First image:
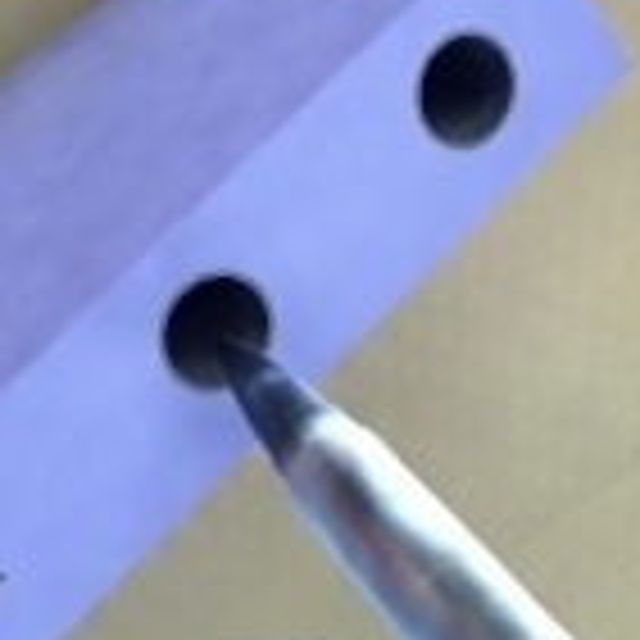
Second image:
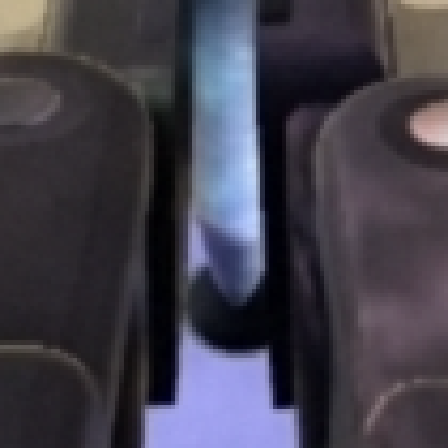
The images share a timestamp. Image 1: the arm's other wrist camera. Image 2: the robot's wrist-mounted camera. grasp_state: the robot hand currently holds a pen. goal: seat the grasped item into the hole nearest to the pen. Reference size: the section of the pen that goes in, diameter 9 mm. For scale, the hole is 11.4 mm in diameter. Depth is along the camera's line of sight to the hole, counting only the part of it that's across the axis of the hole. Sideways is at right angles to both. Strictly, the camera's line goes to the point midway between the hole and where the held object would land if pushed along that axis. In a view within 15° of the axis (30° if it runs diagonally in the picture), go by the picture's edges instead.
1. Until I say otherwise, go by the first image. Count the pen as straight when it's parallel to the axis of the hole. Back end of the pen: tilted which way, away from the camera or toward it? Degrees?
Toward the camera, 2.9°

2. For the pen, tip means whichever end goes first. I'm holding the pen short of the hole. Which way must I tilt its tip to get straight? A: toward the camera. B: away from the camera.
A

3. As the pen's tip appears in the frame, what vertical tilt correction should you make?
Tip tilted down
